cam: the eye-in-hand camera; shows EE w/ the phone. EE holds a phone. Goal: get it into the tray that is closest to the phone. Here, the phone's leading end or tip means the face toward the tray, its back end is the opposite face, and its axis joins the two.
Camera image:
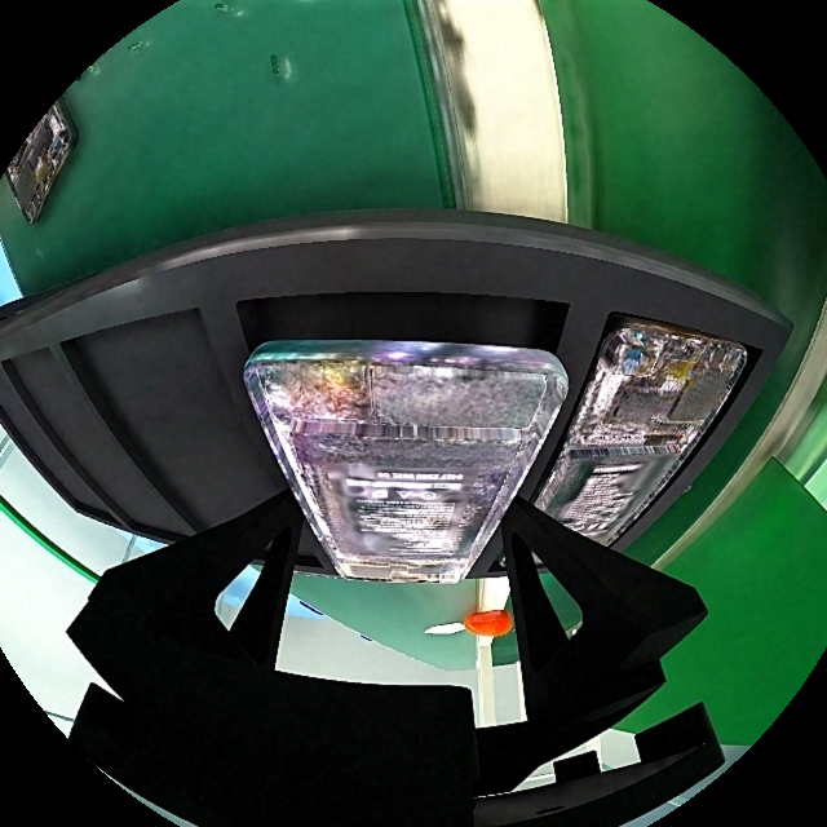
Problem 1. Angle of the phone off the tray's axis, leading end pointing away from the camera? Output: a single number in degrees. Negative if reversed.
-3
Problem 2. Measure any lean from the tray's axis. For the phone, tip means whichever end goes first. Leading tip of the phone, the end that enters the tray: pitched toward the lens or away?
Toward the lens
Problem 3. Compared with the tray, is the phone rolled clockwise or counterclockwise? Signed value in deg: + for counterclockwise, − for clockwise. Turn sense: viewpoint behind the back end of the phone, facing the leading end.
-1
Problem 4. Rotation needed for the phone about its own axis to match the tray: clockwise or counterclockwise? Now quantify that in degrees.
counterclockwise, 1°
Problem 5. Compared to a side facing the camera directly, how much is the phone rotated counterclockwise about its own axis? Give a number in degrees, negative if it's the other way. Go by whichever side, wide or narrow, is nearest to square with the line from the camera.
0
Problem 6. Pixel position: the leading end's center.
(402,515)
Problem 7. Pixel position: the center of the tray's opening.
(402,501)
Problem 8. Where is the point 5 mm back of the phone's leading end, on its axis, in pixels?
(402,526)
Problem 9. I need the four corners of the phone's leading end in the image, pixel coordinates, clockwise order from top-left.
(245,339), (568,349), (461,572), (342,568)
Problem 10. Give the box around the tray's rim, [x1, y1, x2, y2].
[235, 299, 567, 571]
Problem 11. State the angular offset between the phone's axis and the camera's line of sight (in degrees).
64°
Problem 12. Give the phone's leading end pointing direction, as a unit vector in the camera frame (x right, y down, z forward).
[0.01, -0.72, 0.69]
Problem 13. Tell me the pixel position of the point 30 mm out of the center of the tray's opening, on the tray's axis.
(400,569)
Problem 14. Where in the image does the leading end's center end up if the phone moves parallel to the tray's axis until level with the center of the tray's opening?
(403,502)
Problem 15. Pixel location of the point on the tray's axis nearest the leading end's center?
(402,515)
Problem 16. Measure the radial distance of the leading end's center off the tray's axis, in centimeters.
0.0 cm
